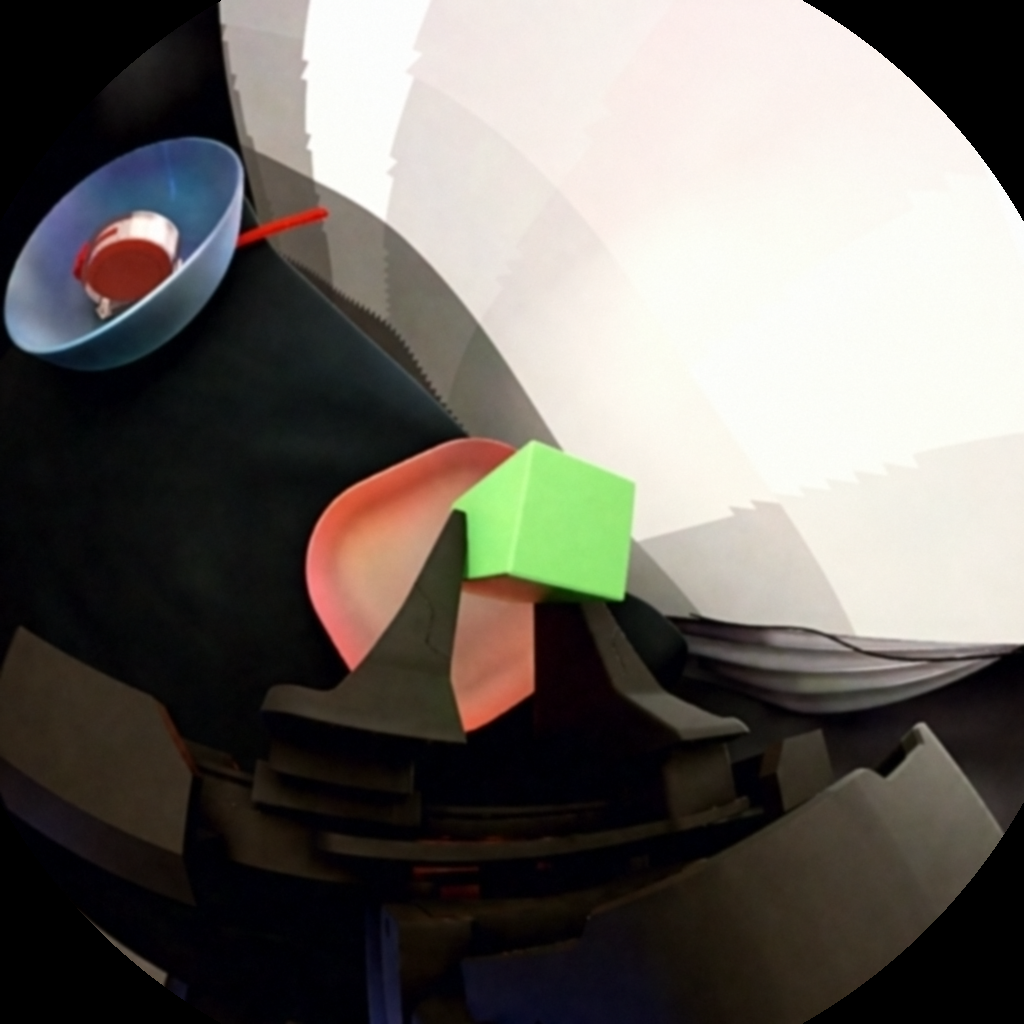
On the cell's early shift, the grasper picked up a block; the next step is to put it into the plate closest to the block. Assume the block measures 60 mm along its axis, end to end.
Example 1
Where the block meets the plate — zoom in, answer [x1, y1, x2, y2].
[220, 320, 750, 850]
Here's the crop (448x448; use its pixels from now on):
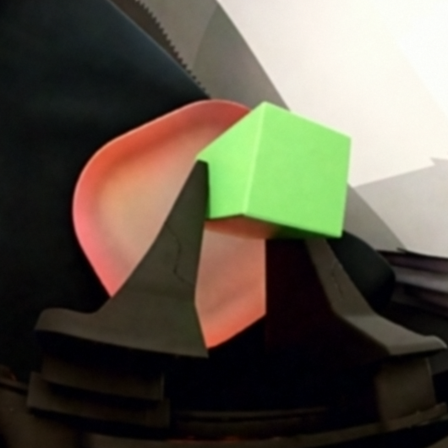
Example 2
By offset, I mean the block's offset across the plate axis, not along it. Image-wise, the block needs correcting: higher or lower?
Lower
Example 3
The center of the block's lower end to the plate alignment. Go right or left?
Right
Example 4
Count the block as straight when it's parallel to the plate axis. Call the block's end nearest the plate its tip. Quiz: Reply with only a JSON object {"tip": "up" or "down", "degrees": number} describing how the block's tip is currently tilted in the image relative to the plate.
{"tip": "down", "degrees": 5}
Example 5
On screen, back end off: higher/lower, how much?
Higher, 5°
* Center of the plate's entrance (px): (207, 226)
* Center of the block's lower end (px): (221, 197)
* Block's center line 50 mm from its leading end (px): (285, 177)
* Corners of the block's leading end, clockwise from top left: (196, 154), (259, 173), (247, 239), (180, 224)
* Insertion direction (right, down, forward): [-0.37, 0.12, 0.92]
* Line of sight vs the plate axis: 15 degrees
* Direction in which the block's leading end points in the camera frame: [-0.41, 0.20, 0.89]
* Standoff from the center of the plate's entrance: 55.5 mm
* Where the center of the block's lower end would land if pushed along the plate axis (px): (192, 200)
